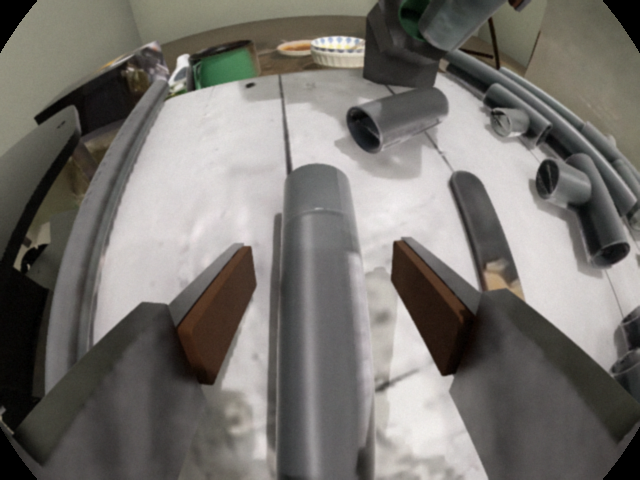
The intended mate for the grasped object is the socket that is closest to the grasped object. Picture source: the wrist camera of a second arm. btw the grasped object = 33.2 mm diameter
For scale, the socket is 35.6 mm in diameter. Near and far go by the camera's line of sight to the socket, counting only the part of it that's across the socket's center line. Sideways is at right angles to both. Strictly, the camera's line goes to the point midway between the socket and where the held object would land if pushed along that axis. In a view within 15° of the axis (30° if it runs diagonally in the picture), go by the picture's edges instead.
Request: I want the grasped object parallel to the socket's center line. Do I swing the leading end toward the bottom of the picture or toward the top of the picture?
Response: Up
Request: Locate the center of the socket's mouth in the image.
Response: (423, 18)
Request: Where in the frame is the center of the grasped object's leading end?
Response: (440, 32)
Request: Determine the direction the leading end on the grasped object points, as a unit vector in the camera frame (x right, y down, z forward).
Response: [-0.02, -0.15, 0.99]
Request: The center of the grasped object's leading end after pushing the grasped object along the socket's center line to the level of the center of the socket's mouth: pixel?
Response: (433, 34)
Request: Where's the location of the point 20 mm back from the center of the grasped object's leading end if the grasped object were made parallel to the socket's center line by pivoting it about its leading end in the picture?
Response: (455, 26)
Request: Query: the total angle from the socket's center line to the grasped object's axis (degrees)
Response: 23°
